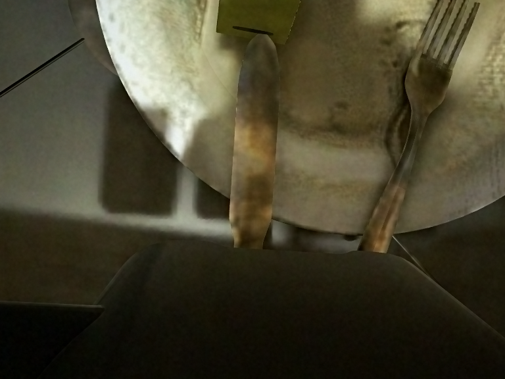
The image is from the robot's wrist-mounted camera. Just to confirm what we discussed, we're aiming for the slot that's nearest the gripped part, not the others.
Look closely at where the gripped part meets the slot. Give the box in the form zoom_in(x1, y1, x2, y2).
zoom_in(150, 0, 400, 250)
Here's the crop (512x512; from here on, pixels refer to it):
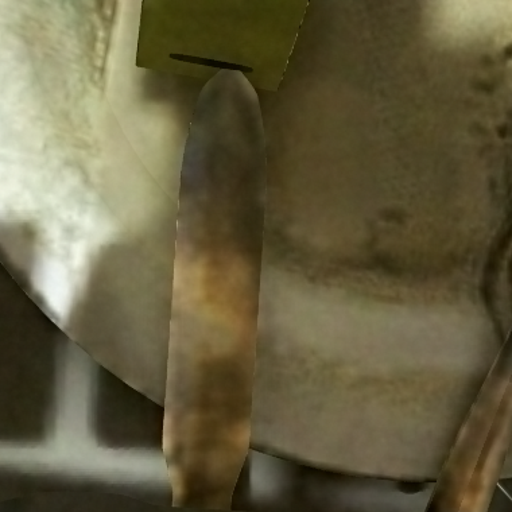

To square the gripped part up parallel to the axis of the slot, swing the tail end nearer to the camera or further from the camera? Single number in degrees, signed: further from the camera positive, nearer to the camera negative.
-21

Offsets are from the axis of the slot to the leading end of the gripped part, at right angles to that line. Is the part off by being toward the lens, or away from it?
Toward the lens, 10 mm.
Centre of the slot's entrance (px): [211, 63]
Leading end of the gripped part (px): [231, 70]
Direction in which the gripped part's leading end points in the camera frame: [0.08, -1.00, 0.01]

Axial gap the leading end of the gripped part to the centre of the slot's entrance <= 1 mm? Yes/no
No
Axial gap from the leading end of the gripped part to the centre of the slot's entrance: 11 mm
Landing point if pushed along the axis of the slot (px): [234, 30]
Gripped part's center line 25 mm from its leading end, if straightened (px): [223, 170]
